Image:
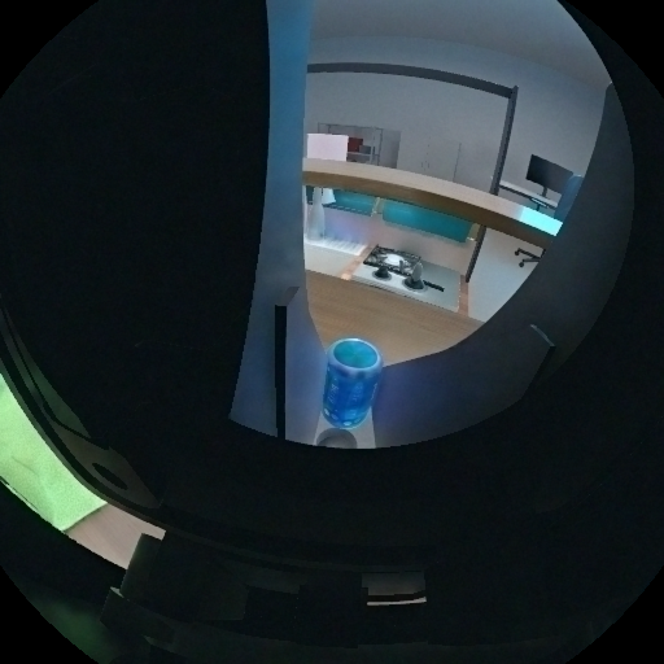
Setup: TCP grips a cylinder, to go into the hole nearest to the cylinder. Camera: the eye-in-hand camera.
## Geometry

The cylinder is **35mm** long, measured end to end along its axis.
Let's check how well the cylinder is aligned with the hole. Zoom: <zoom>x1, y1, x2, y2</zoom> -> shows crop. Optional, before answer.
<zoom>250, 330, 410, 490</zoom>
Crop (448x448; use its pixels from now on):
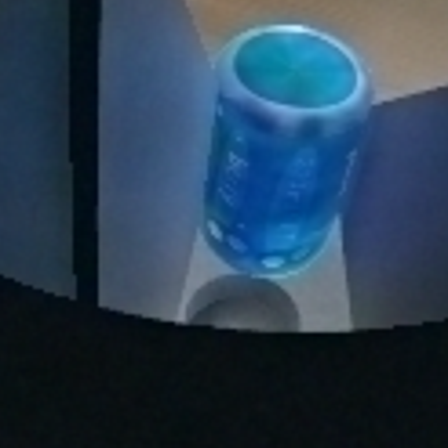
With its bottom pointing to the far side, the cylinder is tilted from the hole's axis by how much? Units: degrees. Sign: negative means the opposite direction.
-4
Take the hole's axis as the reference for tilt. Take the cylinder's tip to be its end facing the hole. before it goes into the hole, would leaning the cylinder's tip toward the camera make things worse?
yes
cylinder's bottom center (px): (262,229)
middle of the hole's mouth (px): (243,323)
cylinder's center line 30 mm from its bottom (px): (292,95)
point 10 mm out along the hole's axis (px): (247,300)
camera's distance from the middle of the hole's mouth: 15.8 cm
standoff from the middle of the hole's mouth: 34.4 mm
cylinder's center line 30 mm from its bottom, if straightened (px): (285,105)
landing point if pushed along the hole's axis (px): (244,322)
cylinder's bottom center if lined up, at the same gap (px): (261,230)
